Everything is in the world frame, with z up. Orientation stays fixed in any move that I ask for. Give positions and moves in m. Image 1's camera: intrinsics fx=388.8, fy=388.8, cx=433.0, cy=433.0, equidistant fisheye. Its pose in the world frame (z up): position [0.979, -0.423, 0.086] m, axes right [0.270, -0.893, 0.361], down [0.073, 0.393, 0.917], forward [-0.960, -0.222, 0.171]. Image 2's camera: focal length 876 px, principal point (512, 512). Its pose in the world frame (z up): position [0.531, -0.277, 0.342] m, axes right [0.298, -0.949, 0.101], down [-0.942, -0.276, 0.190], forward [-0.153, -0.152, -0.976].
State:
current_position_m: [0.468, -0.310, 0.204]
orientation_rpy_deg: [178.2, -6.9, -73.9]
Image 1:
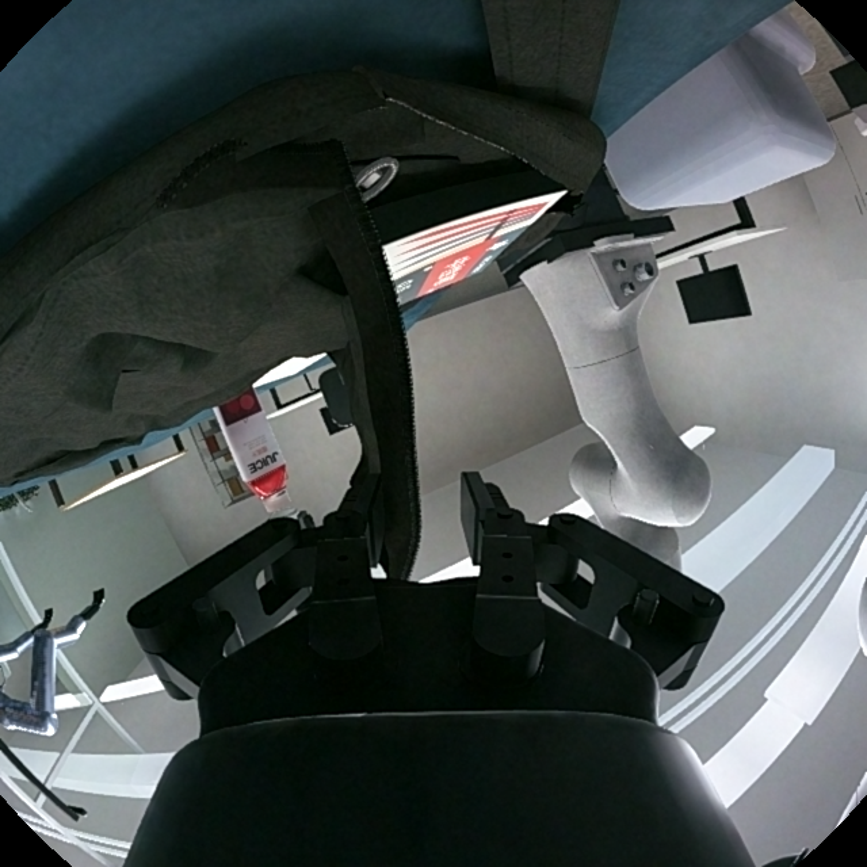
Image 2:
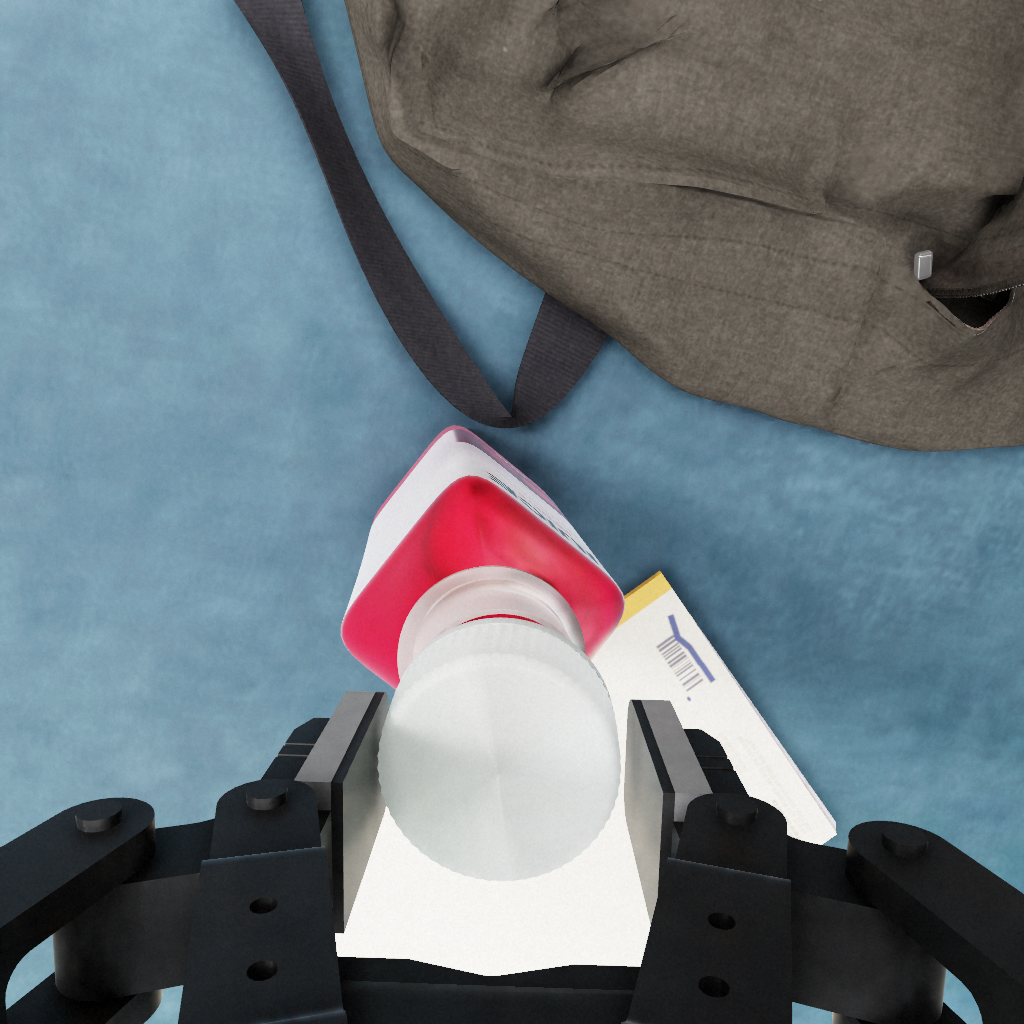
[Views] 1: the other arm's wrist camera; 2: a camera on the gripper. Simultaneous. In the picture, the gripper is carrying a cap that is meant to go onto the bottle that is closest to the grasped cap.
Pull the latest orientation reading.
[178.2, -6.9, -73.9]
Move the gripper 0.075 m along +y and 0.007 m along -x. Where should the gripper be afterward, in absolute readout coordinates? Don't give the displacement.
[0.461, -0.235, 0.204]
